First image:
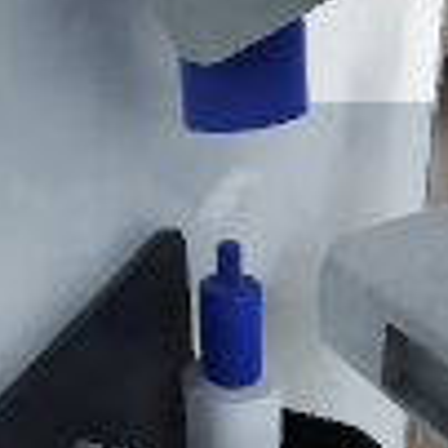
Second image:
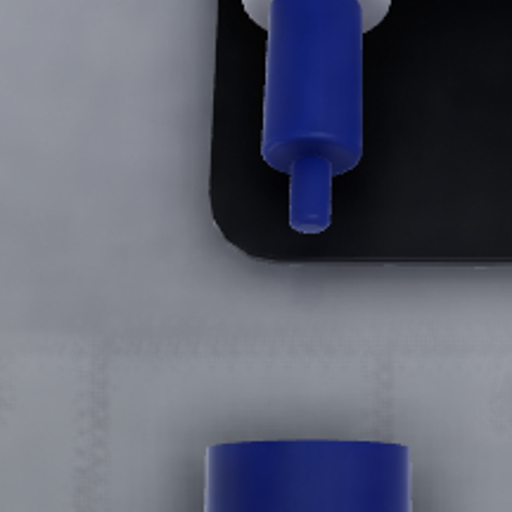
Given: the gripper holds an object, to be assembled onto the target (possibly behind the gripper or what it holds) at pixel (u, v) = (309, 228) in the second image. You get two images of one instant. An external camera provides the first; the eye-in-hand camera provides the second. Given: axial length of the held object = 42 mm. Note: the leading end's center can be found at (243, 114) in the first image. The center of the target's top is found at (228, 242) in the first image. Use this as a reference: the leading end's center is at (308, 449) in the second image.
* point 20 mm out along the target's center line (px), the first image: (223, 133)
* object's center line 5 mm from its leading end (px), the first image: (241, 83)
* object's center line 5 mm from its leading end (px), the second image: (308, 505)
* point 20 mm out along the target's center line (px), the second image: (307, 421)
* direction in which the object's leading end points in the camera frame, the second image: [0.00, -0.93, 0.36]
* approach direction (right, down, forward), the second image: [0.00, -0.92, 0.39]
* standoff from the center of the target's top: 23.0 mm
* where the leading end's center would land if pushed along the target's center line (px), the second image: (311, 218)
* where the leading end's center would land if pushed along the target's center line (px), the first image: (247, 244)
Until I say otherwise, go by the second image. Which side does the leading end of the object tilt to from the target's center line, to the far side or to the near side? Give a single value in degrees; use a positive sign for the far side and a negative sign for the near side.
-2
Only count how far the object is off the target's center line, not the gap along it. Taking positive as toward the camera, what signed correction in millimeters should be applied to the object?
-3.3 mm
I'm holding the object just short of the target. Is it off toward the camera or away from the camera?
It's off toward the camera.
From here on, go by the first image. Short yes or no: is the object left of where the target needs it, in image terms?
No
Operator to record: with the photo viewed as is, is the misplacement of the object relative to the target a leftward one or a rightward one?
Rightward
